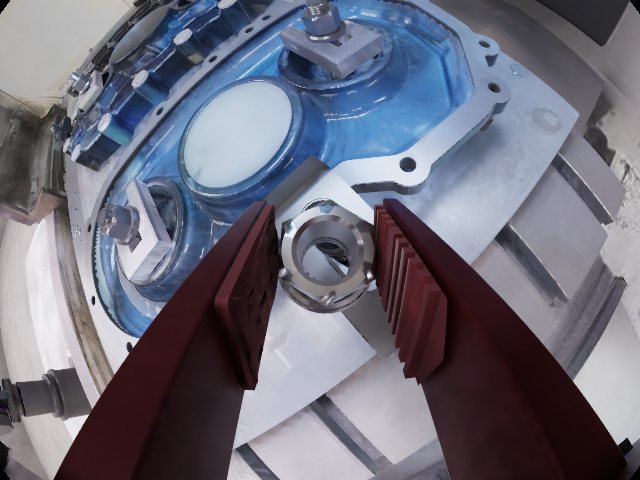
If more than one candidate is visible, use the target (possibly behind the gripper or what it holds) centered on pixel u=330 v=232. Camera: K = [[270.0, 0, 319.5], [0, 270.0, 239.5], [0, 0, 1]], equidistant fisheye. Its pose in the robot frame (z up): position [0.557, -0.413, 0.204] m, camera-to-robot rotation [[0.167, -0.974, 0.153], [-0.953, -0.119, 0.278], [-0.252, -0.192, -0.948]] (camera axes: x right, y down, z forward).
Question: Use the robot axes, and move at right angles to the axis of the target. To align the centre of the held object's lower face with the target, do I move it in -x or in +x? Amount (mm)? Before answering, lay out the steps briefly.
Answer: Move right ≈ 0.4 mm, along [0.17, -0.99, 0.00]
Move down in the image ≈ -12.0 mm, along [-0.99, -0.17, 0.00]
x: 0.4 × 0.17 + -12.0 × -0.99 = 11.9 mm
=> +x, 11.9 mm
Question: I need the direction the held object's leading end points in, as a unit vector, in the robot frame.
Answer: [-0.08, 0.24, -0.97]
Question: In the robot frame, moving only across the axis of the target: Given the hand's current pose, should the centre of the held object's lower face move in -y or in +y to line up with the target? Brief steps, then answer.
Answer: Move right ≈ 0.4 mm, along [0.17, -0.99, 0.00]
Move down in the image ≈ -12.0 mm, along [-0.99, -0.17, 0.00]
y: 0.4 × -0.99 + -12.0 × -0.17 = 1.6 mm
=> +y
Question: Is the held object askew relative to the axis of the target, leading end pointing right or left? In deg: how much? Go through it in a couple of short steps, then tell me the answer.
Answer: Leading end at (325, 264)
20 mm back along its center line: (327, 253)
If it were straight, that would be at (307, 256)
The difference has a component of 19.1 px right
At about 3.76 px/mm, that's 19.1 / 3.76 = 5.1 mm
Its rear end leans asin(5.1 / 20) = 15° that way, so its leading end points left
=> left, 15°
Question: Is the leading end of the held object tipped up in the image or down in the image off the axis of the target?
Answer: down
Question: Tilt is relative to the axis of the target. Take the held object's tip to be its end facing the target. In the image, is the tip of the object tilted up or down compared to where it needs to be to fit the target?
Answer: down
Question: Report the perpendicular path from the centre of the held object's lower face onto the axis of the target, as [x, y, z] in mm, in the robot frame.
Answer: [11.9, 1.7, 0.0]
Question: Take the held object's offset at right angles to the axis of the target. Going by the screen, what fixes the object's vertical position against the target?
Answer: Bring it higher
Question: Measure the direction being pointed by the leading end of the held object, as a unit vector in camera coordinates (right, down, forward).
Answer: [0.00, 0.23, 0.97]
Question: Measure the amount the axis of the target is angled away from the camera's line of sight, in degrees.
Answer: 18°
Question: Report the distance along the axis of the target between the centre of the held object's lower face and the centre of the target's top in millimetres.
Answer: 5.8 mm
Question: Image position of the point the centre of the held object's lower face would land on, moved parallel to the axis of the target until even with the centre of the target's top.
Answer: (329, 266)
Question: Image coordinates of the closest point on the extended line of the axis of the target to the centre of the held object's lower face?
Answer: (326, 229)
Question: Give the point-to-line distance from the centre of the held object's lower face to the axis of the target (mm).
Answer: 12.0 mm
